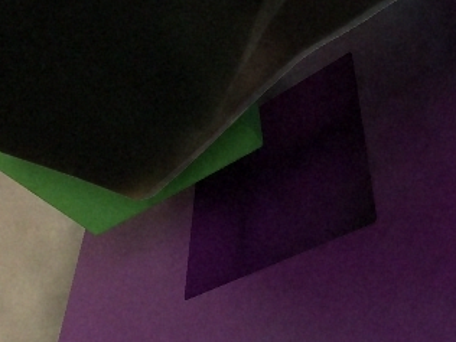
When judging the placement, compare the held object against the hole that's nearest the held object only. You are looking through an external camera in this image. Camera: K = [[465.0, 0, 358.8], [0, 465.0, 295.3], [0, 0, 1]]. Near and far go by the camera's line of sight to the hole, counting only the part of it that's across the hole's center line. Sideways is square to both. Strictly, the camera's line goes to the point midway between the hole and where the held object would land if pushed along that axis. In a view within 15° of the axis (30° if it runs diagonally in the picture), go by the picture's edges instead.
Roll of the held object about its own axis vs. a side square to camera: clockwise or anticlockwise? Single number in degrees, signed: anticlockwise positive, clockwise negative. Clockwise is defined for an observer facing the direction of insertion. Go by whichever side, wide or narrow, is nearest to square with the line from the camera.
-24
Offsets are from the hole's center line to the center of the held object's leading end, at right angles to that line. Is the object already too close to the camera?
No
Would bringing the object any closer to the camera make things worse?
No
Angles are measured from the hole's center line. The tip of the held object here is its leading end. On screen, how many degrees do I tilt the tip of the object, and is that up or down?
8°, up
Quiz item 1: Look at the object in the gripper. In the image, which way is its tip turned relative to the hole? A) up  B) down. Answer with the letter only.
B
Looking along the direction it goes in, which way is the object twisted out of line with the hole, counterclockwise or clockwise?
It's twisted 9° counterclockwise out of line.
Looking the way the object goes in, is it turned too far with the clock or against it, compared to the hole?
Against it
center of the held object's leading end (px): [180, 134]
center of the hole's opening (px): [269, 173]
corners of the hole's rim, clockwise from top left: [199, 143], [351, 47], [377, 220], [183, 306]
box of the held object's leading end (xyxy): [96, 42, 265, 242]
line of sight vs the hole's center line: 57 degrees
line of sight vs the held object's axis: 67 degrees
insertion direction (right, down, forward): [0.51, 0.38, 0.77]
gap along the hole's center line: 6.3 mm
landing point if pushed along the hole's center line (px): [206, 155]
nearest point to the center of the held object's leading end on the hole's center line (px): [242, 149]
